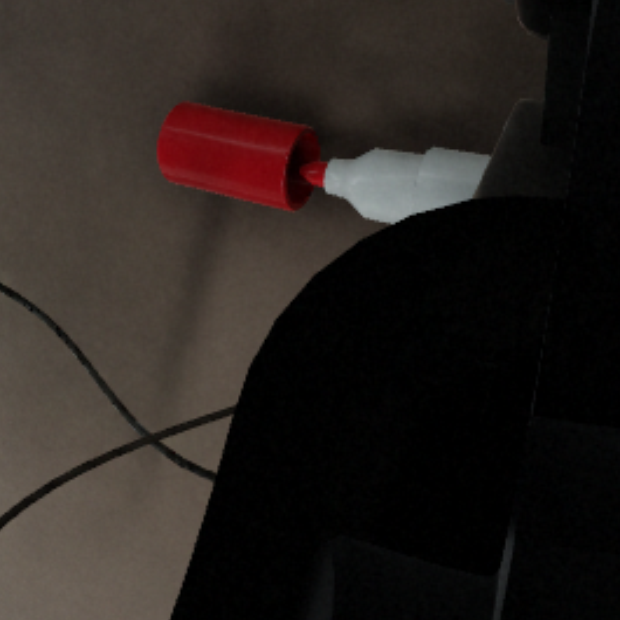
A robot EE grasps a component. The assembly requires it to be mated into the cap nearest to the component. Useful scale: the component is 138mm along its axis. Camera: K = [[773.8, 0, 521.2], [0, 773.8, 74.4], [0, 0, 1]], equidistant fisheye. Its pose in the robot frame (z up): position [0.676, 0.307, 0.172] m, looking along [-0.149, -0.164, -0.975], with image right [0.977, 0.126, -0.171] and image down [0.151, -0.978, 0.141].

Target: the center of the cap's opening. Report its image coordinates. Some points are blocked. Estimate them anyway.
(302, 169)

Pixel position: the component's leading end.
(301, 170)

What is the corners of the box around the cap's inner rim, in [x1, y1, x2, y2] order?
[286, 133, 317, 204]

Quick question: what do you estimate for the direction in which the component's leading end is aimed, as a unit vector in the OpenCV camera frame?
[-0.98, -0.13, 0.14]

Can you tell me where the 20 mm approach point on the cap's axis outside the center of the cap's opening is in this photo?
(400, 189)

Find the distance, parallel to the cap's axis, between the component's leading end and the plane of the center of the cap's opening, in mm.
1 mm

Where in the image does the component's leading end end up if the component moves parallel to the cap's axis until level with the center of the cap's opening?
(295, 168)

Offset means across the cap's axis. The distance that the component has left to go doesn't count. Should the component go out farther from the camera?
Yes

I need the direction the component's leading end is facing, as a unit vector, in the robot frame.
[-1.00, -0.02, 0.01]

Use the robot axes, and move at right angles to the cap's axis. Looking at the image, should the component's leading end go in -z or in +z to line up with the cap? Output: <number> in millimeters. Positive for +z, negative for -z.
-4

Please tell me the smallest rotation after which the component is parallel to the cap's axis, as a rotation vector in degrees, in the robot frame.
[0, -1, -1]

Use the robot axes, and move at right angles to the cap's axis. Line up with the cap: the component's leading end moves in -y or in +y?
-y

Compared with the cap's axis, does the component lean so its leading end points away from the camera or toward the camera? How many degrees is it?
0°
